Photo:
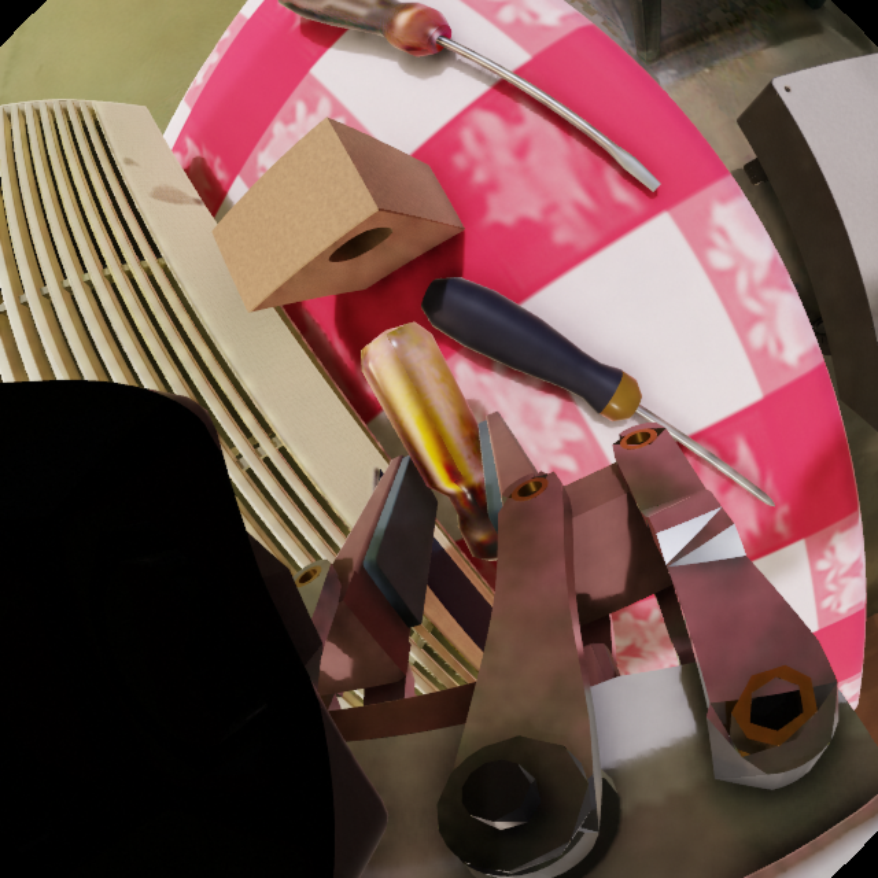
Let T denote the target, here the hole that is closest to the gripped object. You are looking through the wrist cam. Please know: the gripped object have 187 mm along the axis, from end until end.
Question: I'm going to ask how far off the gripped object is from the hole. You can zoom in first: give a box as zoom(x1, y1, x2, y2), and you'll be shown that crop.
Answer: zoom(150, 130, 630, 610)
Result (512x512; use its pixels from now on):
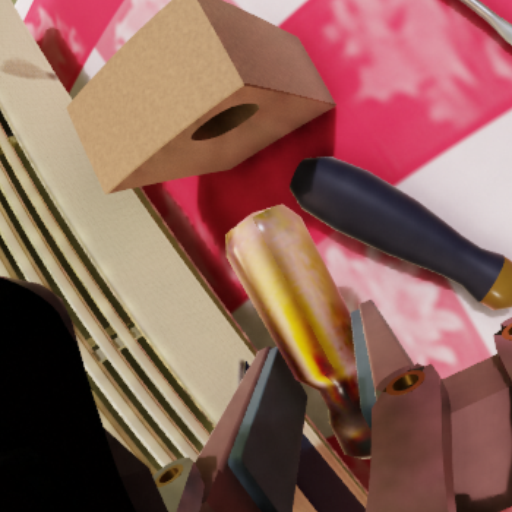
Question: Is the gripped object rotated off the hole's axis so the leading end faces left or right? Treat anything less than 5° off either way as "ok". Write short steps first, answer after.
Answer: Leading end at (251, 213)
50 mm back along its center line: (330, 361)
If it were straight, that would be at (327, 362)
The difference has a component of 3.2 px right
At about 3.28 px/mm, that's 3.2 / 3.28 = 1.0 mm
Its tail end leans asin(1.0 / 50) = 1° that way, so its leading end points left
Answer: ok
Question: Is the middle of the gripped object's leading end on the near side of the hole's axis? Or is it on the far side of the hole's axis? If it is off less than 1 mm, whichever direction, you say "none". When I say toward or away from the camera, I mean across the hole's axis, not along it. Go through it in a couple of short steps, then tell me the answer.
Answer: Leading end at (251, 213), hole at (225, 122)
Gap along the axis ≈ 33.5 mm
Pushed straight in, it lands at (200, 116)
Its miss has a component of 16.5 px to the near side
Scale that way ≈ 0.93 px/mm
Offset = 16.5 / 0.93 = 17.7 mm
Answer: near side
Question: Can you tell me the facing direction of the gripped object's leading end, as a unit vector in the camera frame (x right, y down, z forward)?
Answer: [-0.47, -0.86, -0.20]
